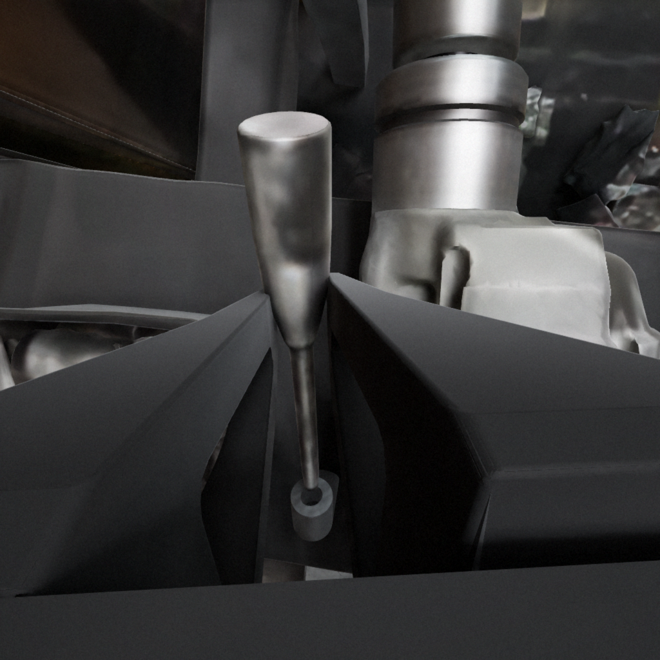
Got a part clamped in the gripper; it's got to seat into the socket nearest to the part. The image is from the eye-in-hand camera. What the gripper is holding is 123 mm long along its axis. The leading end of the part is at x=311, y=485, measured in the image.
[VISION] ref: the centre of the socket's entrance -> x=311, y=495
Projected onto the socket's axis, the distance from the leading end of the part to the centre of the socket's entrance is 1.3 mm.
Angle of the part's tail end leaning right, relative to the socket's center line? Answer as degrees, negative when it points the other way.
-1
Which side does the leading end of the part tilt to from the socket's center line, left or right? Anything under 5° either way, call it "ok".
ok
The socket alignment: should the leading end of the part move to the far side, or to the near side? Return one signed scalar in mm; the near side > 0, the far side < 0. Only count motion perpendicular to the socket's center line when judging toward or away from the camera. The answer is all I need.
3
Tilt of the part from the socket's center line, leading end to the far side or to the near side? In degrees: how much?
far side, 3°
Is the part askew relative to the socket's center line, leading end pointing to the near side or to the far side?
far side
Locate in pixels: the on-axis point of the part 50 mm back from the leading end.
x=306, y=403
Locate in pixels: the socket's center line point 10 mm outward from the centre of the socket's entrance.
x=311, y=481
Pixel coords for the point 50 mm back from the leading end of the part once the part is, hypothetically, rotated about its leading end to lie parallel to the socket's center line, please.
x=307, y=396
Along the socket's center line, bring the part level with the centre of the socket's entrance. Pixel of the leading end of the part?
x=311, y=487
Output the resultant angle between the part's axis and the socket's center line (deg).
3°
